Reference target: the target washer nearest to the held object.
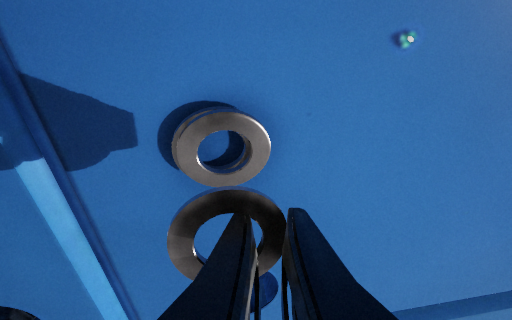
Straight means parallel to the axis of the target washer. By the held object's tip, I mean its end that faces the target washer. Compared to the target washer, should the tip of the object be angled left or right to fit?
Right.
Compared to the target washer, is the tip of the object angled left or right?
Left.
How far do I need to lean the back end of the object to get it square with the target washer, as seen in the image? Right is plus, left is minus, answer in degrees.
-2°
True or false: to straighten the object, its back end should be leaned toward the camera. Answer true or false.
false
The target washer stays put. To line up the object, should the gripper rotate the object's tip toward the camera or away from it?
Rotate the tip 10° toward the camera.
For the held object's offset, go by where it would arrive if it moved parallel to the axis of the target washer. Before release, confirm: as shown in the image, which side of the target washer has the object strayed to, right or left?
Left
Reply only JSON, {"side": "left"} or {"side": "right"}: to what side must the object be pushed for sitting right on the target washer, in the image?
{"side": "right"}
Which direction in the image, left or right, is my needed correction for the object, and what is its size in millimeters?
Right, 2.0 mm
